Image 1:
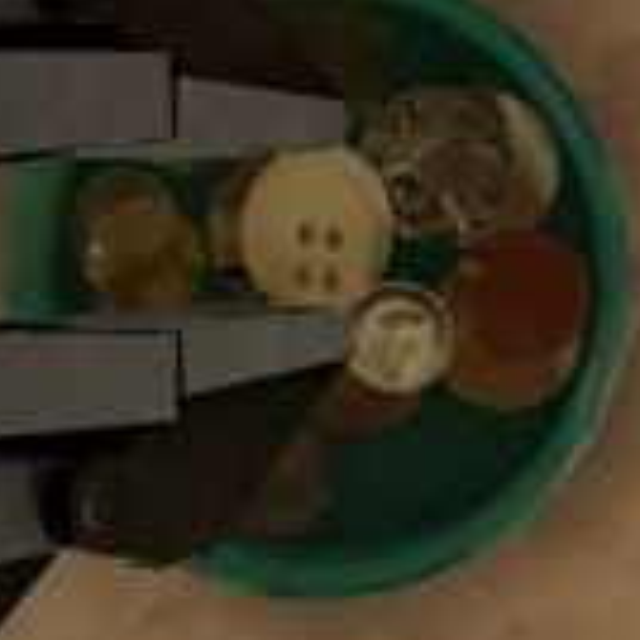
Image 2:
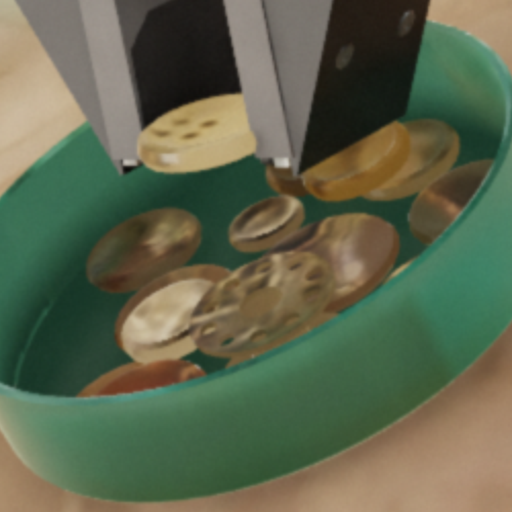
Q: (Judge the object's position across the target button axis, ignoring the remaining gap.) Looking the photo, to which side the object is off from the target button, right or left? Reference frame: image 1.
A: Right
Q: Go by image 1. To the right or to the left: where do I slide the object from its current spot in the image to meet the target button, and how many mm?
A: To the left, 9 mm
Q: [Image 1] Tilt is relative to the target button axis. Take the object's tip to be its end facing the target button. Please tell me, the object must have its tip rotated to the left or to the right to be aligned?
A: To the left.
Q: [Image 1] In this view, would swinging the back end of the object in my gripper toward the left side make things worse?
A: Yes
